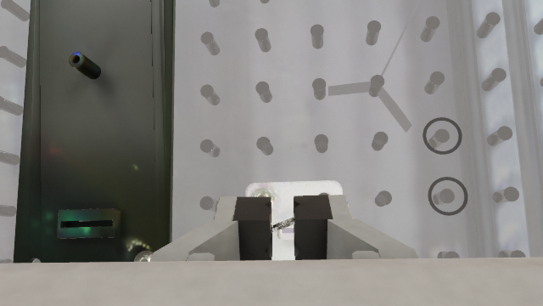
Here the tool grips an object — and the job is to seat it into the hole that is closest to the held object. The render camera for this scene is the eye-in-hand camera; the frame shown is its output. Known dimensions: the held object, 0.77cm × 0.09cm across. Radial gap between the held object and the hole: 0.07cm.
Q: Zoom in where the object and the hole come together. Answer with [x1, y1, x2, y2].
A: [250, 170, 350, 270]
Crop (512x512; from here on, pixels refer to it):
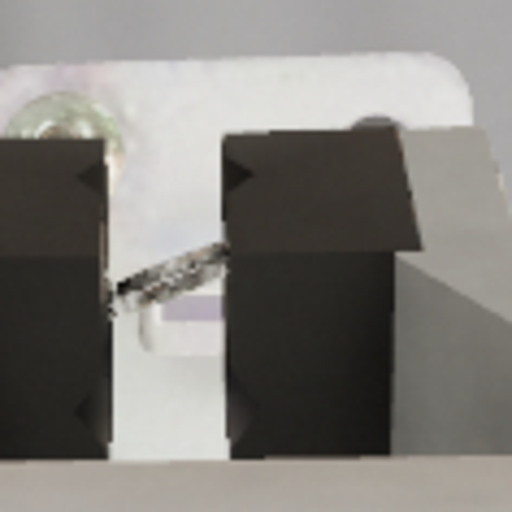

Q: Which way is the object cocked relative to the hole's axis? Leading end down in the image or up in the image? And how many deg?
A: down, 1°

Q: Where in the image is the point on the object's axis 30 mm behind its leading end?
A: (168,272)

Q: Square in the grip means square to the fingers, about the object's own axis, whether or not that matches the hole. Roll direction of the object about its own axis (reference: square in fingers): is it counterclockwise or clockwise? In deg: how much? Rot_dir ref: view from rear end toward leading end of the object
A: counterclockwise, 20°

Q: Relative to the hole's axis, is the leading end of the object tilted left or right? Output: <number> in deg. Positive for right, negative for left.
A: -5

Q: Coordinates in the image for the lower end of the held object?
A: (169,292)

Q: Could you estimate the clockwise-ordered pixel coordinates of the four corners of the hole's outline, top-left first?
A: (154,293), (280,290), (281,321), (154,323)

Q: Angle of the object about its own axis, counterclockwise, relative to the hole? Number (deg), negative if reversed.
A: 20

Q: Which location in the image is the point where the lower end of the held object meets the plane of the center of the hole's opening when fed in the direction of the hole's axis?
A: (211,302)
